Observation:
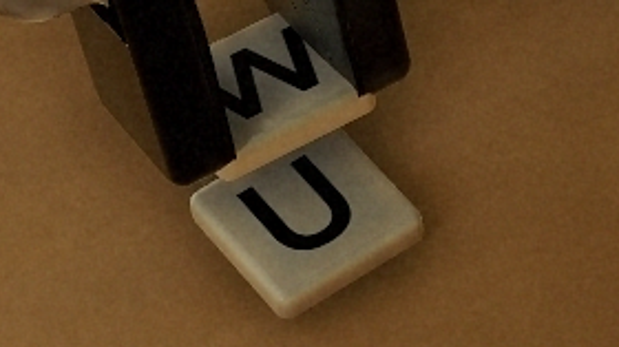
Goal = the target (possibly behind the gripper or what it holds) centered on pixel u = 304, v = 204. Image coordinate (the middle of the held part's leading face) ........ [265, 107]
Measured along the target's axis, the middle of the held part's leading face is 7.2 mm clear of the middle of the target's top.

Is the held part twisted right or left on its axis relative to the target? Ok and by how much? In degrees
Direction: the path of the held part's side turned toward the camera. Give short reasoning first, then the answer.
Across its bottom, its midline runs from [188, 145] to [342, 69]
Matched to the target, that would run from [192, 149] to [338, 65]
So it's rolled about 6° left
=> left, 6°

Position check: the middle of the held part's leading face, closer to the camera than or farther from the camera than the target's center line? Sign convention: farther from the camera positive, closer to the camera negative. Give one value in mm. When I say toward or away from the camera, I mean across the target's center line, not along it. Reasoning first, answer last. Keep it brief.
Bottom at [265, 107], target at [304, 204]
Gap along the axis ≈ 7.2 mm
Pushed straight on, it lands at [272, 149]
Its miss has a component of 60.1 px farther from the camera
Scale that way ≈ 7.27 px/mm
Offset = 60.1 / 7.27 = 8.3 mm
=> 8.3

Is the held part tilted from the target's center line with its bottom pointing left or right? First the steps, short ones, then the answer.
Bottom at [265, 107]
10 mm back along its center line: [244, 33]
If it were straight, that would be at [255, 46]
The difference has a component of 9.7 px left
At about 9.57 px/mm, that's 9.7 / 9.57 = 1.0 mm
Its top leans asin(1.0 / 10) = 6° that way, so its bottom points right
=> right

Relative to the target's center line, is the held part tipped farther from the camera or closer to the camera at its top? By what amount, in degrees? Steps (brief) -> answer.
If it were straight, the held part would be seen about 40° from end-on
It's seen about 53° from end-on
Its top leans 53 - 40 = 13° farther from the camera, so its bottom points closer to the camera
=> farther, 13°

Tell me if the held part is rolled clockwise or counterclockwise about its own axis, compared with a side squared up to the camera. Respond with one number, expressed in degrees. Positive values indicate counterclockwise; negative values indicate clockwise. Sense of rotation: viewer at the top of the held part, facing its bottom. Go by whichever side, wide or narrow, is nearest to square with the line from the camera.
16
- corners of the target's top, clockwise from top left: [182, 193], [327, 107], [428, 216], [280, 305]
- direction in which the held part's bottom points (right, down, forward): [0.24, 0.72, 0.65]
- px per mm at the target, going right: 9.4
